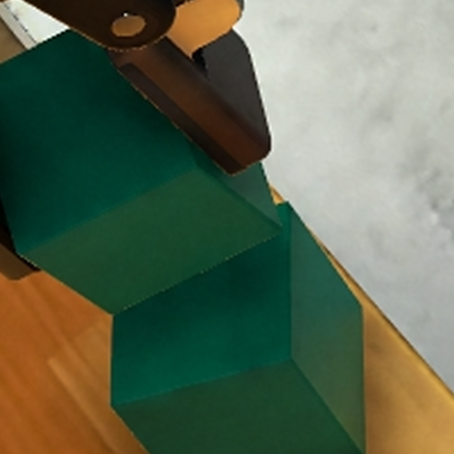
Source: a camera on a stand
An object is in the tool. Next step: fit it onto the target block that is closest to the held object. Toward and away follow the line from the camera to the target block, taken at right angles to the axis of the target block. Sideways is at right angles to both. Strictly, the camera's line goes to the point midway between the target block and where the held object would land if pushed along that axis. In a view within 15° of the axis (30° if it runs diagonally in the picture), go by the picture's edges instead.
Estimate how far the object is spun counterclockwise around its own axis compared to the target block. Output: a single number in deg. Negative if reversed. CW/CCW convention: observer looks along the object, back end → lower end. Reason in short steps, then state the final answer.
Across its lower end, its midline runs from (85, 232) to (257, 146)
Matched to the target block, that would run from (81, 216) to (261, 162)
So it's rolled about 10° counterclockwise
=> 10

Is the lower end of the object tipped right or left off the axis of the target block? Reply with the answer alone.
Right

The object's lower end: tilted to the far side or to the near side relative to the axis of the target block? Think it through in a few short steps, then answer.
Lower end at (170, 189)
20 mm back along its center line: (108, 143)
If it were straight, that would be at (110, 108)
The difference has a component of 22.4 px to the near side
At about 4.9 px/mm, that's 22.4 / 4.9 = 4.6 mm
Its back end leans asin(4.6 / 20) = 13° that way, so its lower end points to the far side
=> Far side

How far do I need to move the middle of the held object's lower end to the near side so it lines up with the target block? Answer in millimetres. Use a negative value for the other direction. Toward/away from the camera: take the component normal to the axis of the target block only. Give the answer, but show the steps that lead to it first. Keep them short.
Lower end at (170, 189), target block at (198, 301)
Gap along the axis ≈ 20.0 mm
Pushed straight on, it lands at (227, 267)
Its miss has a component of 10.5 px to the far side
Scale that way ≈ 4.89 px/mm
Offset = 10.5 / 4.89 = 2.1 mm
=> 2.1

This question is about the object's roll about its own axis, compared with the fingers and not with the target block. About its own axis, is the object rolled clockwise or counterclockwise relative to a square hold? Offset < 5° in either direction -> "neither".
neither
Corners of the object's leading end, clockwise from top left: (59, 148), (229, 62), (285, 232), (110, 318)
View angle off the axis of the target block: 44°
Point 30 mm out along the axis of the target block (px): (110, 185)
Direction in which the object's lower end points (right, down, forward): [0.43, 0.32, 0.84]
